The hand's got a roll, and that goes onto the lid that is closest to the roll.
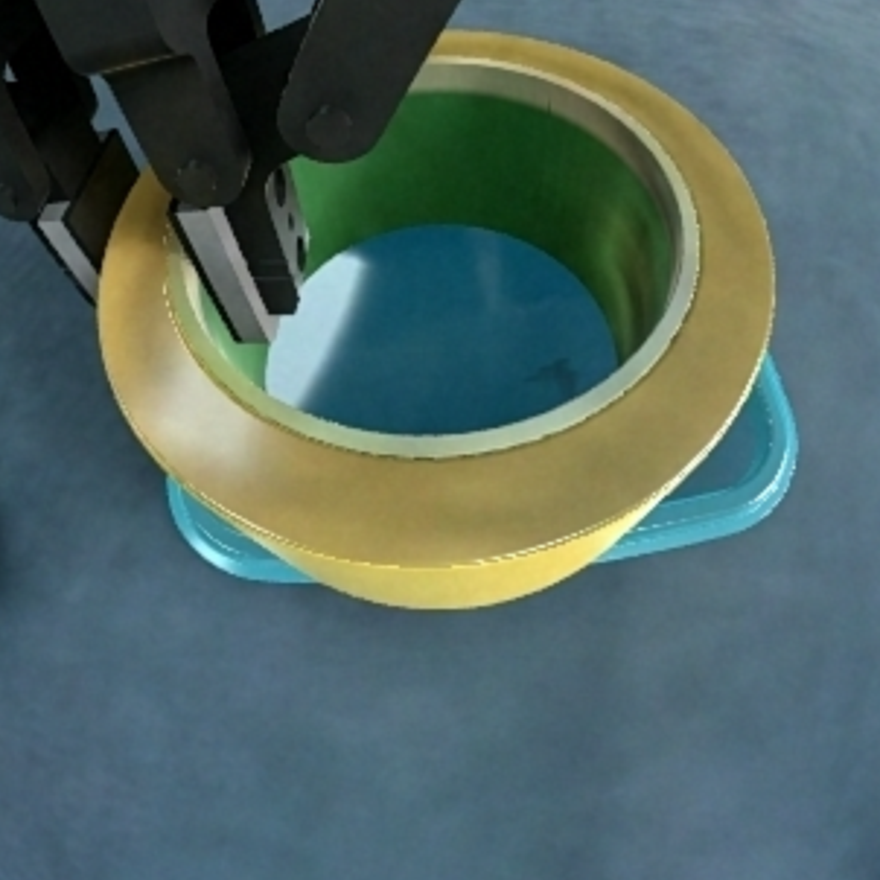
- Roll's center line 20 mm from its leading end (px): (435, 301)
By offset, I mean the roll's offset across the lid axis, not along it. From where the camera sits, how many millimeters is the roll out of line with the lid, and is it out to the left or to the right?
9 mm, to the left
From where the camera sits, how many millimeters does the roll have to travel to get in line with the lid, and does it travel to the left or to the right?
9 mm, to the right
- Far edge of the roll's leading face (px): (440, 185)
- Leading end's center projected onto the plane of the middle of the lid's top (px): (440, 367)
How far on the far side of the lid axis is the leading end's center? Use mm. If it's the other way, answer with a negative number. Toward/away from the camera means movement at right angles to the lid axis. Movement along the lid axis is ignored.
-13
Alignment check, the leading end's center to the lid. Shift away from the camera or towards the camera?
Away
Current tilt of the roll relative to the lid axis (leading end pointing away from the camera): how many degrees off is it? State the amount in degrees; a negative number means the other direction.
0
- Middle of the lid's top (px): (478, 318)
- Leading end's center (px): (439, 355)
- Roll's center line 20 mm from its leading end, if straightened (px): (435, 301)
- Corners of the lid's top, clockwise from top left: (233, 182), (672, 151), (816, 491), (162, 556)
